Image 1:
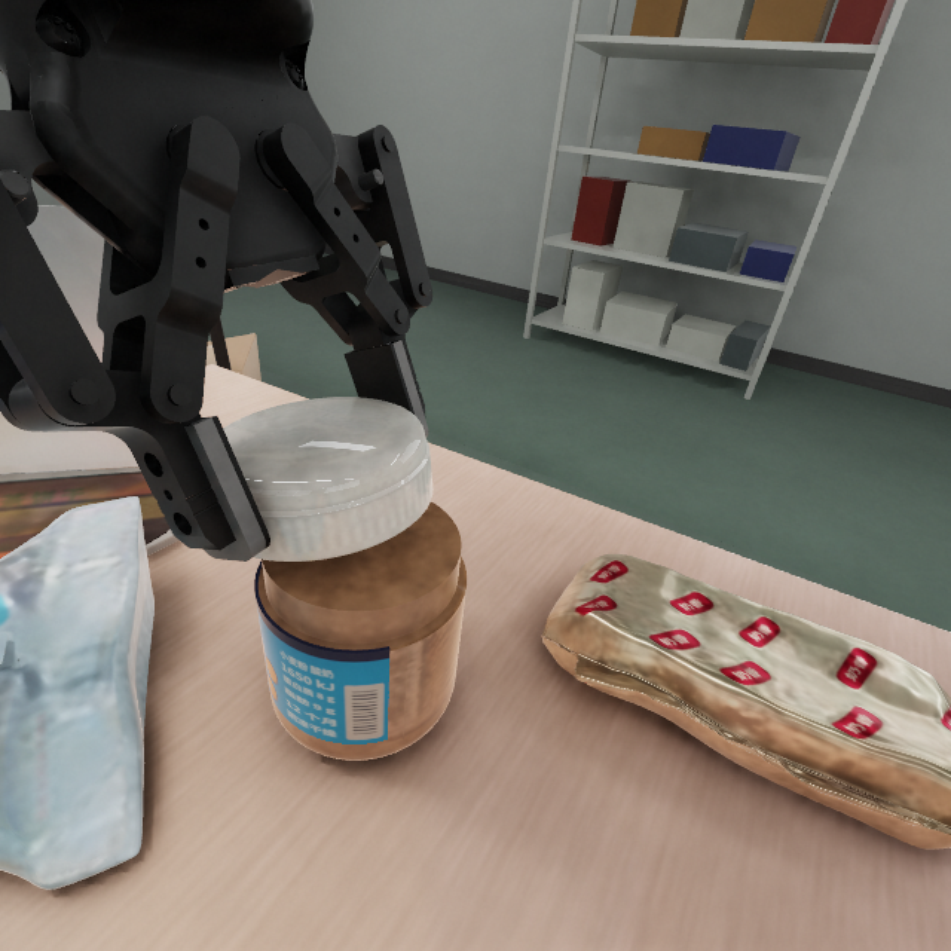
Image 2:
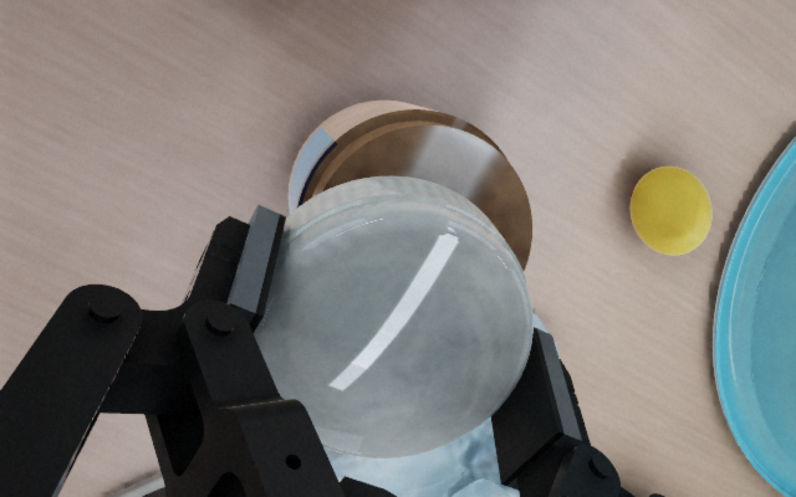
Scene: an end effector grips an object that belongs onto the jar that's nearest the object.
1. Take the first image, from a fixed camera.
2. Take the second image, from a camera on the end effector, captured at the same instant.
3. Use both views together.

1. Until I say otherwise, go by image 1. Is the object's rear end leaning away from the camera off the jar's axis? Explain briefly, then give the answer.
If it were straight, the object would be seen about 55° from end-on
It's seen about 61° from end-on
Its rear end leans 61 - 55 = 6° away from the camera, so its leading end points towards the camera
Answer: yes

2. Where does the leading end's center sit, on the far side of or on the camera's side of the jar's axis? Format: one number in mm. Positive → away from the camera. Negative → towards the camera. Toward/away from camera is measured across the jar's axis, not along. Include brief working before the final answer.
Image 1: leading end at (327,498), jar at (364,539)
Image 2: leading end at (385,301), jar at (425,240)
Let g be the gap along the axis, d the offset away from image 1's camera, and s the offset to the right in image 1
s ≈ -11.4 mm
In image 1 it looks 13.7 mm out along the axis: 0.78 g + 0.63 d + 0.03 s = 13.7
In image 2 it looks -18.9 mm across the axis (right is positive): -0.88 d + 0.47 s = -18.9
Solving: g = 5.6 mm, d = 15.4 mm
Answer: 15.4
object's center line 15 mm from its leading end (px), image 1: (319,457)
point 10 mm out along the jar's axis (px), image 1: (364,513)
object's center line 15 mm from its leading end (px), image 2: (392,330)
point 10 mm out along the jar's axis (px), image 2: (434,250)
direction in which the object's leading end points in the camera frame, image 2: [-0.13, -0.40, 0.91]
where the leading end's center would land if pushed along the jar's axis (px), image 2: (381,294)
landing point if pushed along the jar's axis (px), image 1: (327,512)

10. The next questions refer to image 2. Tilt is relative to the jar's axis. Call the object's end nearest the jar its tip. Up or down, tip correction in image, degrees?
Down 8°

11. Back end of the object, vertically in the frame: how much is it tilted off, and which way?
8°, down

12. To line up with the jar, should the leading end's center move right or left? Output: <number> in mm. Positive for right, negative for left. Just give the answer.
12.2
